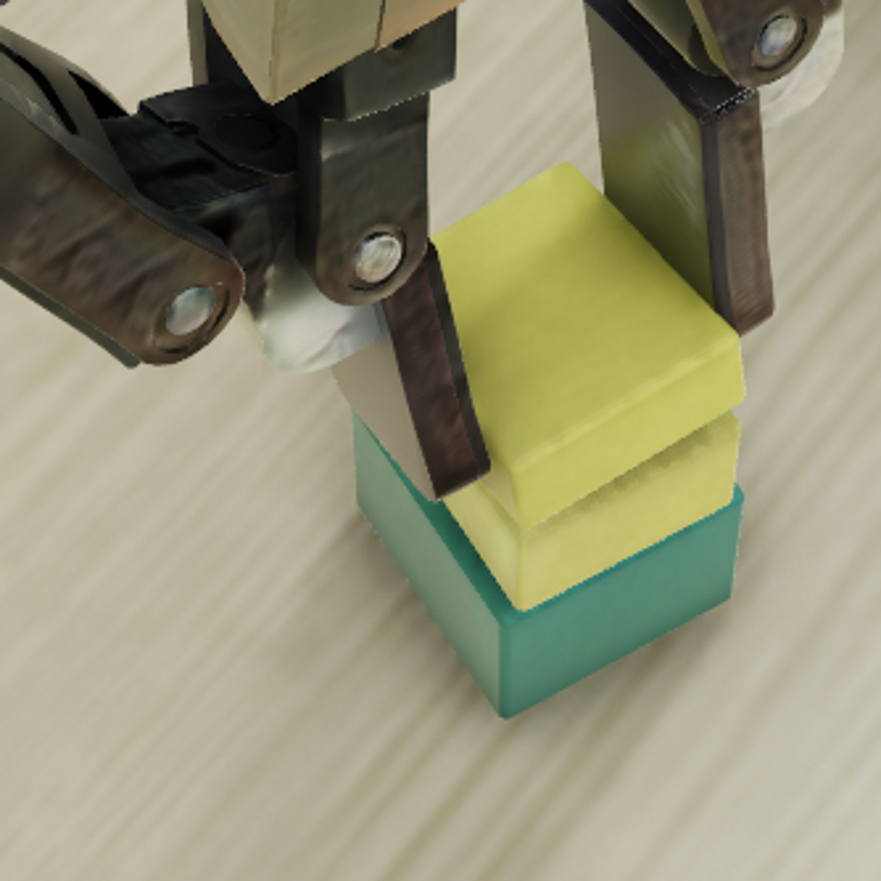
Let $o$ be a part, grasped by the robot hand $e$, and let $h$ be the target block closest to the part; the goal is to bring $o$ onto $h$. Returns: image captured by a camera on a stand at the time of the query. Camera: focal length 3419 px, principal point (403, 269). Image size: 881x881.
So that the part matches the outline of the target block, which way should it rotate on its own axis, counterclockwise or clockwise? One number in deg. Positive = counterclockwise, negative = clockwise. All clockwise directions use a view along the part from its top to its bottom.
-2.4
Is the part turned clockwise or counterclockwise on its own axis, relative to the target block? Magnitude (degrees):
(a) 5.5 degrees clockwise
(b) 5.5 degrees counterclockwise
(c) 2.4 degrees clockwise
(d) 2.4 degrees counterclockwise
d
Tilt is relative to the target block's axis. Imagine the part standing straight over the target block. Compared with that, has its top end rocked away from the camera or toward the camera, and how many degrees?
Away from the camera, 7.1 degrees.
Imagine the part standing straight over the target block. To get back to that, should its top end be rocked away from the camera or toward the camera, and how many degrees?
Toward the camera, 7.1 degrees.
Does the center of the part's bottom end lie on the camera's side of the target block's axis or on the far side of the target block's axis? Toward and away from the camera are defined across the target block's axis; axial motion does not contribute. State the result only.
Camera's side
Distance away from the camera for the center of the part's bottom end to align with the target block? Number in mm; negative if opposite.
+4.6
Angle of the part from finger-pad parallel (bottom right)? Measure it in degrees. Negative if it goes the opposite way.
+0.1
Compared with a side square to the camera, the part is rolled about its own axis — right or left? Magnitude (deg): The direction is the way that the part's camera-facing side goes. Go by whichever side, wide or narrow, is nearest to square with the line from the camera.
Right, 25.2 degrees
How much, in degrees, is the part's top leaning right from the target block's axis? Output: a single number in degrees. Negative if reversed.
-7.9
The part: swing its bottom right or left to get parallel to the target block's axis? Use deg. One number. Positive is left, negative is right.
+7.9
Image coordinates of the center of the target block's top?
(554, 371)
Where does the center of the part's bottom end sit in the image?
(553, 373)
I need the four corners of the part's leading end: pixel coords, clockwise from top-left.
(362, 345), (579, 221), (751, 402), (525, 537)
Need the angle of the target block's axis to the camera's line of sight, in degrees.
32.0 degrees
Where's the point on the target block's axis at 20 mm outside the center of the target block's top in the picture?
(558, 268)
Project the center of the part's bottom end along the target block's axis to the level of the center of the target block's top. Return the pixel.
(552, 407)
